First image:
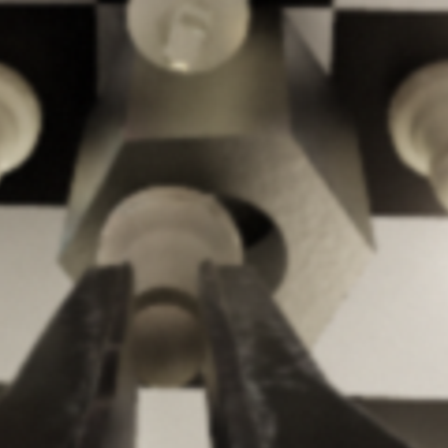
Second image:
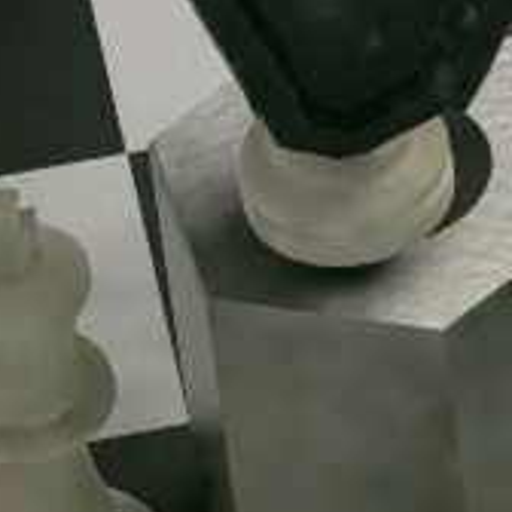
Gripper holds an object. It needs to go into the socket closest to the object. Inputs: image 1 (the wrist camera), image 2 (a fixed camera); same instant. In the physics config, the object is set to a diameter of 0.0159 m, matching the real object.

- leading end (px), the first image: (170, 246)
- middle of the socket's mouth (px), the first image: (214, 258)
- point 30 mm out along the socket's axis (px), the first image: (210, 420)
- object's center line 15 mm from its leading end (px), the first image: (166, 318)
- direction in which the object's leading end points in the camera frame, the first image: [0.07, -0.44, 0.90]
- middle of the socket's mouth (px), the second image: (381, 168)
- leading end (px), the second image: (350, 194)
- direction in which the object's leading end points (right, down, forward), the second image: [0.19, 0.72, 0.66]
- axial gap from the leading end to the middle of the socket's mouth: 2.7 mm
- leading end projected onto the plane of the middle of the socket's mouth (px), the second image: (353, 220)
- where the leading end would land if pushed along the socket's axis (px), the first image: (171, 234)

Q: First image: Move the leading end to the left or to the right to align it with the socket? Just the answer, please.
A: right

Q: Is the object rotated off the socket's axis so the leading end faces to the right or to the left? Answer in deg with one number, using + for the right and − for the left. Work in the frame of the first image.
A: -0.2

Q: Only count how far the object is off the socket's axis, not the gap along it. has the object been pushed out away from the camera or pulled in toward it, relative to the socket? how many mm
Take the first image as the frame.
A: pulled in toward the camera, 2.9 mm

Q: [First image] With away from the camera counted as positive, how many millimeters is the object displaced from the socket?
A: -2.9 mm

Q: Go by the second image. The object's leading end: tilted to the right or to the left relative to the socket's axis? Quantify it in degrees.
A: 1.4° right
